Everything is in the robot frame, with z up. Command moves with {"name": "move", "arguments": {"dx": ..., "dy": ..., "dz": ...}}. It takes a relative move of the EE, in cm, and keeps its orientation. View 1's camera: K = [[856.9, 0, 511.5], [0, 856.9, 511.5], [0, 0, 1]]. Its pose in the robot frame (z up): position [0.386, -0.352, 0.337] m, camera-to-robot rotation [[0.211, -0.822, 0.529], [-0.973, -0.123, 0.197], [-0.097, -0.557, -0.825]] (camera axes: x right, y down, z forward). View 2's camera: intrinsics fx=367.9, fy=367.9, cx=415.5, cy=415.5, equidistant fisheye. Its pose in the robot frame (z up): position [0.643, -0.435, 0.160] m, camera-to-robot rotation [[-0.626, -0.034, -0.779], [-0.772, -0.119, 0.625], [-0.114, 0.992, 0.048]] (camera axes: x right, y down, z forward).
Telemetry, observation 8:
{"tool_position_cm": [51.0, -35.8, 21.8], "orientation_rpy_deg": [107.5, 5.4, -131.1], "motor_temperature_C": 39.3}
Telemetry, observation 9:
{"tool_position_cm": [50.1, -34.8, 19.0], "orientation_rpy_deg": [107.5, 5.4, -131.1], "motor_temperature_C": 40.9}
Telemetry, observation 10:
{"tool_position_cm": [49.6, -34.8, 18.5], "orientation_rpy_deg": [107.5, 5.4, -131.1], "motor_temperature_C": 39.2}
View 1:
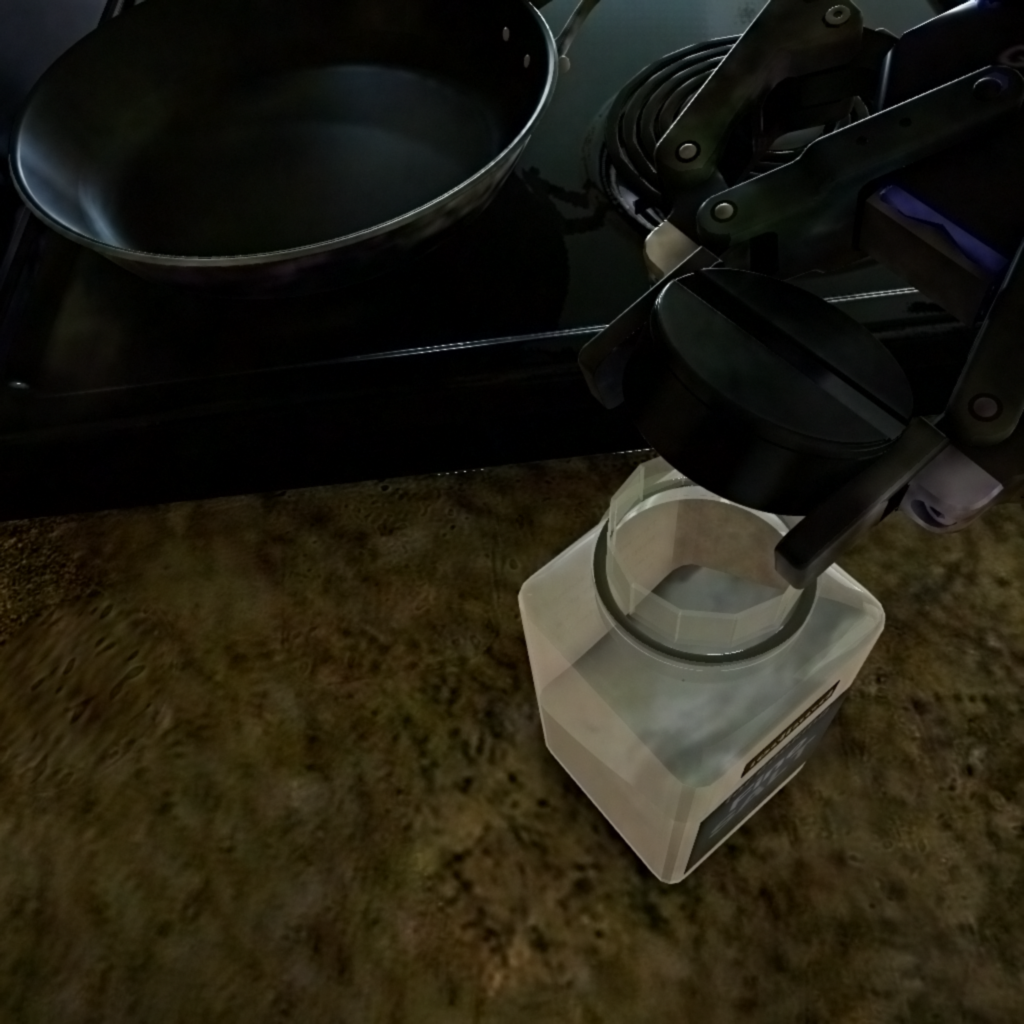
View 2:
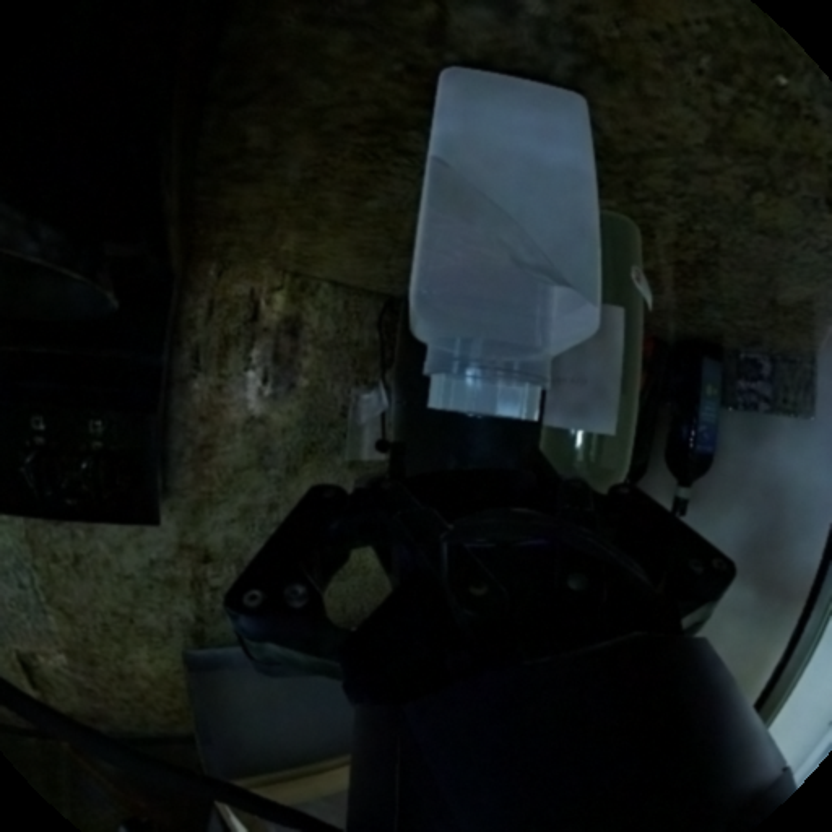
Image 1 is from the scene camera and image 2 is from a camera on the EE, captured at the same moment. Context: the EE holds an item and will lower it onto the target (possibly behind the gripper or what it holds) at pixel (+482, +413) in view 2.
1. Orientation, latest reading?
[107.5, 5.4, -131.1]
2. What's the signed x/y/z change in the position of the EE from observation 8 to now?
[-1.4, 1.0, -3.3]
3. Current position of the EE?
[49.6, -34.8, 18.5]
